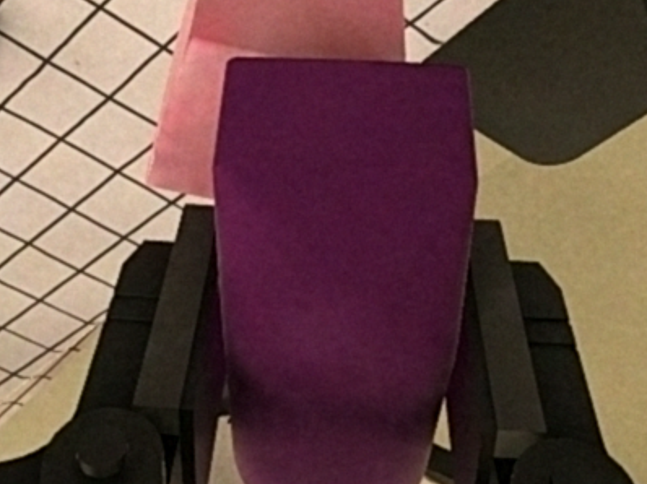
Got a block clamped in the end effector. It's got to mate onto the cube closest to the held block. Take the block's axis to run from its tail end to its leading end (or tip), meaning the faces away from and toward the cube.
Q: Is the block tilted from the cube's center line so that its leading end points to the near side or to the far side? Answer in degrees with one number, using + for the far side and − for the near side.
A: -4
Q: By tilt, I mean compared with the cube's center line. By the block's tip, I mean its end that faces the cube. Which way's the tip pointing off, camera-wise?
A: Toward the camera.
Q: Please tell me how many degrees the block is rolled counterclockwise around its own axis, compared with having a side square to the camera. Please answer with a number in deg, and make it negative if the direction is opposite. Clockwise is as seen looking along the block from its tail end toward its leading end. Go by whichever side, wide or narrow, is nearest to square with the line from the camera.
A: -1
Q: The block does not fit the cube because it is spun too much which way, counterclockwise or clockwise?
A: counterclockwise
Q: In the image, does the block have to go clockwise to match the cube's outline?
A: Yes.
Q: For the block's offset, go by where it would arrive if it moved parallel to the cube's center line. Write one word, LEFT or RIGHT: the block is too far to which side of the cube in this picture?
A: RIGHT
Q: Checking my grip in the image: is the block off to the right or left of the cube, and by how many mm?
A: Right, 11.0 mm
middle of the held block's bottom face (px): (338, 196)
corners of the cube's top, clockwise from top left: (185, 38), (411, 91), (338, 230), (142, 188)
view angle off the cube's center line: 49°
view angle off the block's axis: 56°
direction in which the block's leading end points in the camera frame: [0.08, -0.70, 0.71]
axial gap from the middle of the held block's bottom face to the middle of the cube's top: 9.6 mm
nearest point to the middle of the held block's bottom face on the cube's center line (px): (264, 191)
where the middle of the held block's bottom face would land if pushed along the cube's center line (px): (339, 147)
